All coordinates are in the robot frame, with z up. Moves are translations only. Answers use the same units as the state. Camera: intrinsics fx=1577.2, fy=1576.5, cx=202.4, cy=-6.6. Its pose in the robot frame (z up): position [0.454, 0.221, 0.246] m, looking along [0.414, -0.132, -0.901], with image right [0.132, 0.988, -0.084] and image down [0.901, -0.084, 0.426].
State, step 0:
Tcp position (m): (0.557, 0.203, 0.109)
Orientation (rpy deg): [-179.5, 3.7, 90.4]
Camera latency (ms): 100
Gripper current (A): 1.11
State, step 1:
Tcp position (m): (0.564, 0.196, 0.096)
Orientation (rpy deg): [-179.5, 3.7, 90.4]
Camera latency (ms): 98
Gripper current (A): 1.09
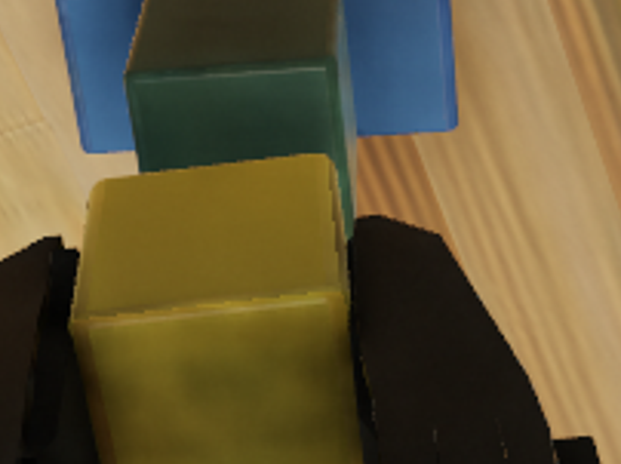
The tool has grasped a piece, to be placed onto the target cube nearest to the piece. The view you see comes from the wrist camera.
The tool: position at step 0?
(0.557, 0.203, 0.109)

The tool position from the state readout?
(0.564, 0.196, 0.096)

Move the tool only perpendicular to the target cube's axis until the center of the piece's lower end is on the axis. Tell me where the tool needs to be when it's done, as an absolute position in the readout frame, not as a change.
(0.564, 0.196, 0.096)

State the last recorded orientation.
[-179.5, 3.7, 90.4]

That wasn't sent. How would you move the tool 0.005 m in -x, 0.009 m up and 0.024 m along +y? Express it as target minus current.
(-0.005, 0.024, 0.009)
